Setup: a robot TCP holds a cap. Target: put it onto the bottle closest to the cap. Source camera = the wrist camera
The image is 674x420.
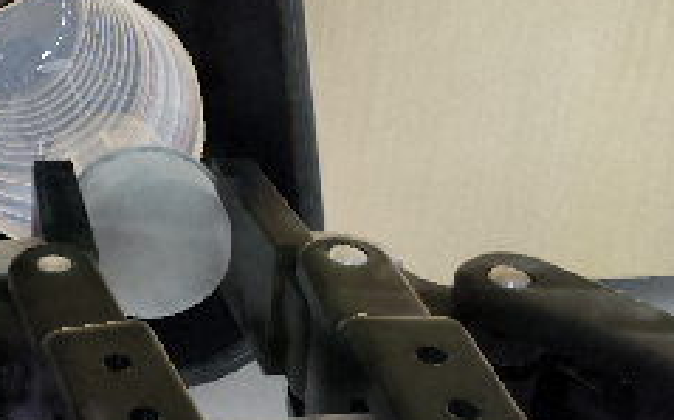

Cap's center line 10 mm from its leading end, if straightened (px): [158, 241]
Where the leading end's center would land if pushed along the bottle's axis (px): [124, 194]
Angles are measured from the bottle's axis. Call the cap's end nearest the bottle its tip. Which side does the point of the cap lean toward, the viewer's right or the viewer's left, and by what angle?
The viewer's right, 6°
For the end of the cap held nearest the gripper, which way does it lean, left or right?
left
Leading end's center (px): [141, 218]
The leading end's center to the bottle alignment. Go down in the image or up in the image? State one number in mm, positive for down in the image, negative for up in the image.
0.5
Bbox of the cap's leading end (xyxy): [60, 143, 223, 288]
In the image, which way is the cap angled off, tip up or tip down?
Tip up
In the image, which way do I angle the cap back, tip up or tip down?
Tip down
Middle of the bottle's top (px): [121, 196]
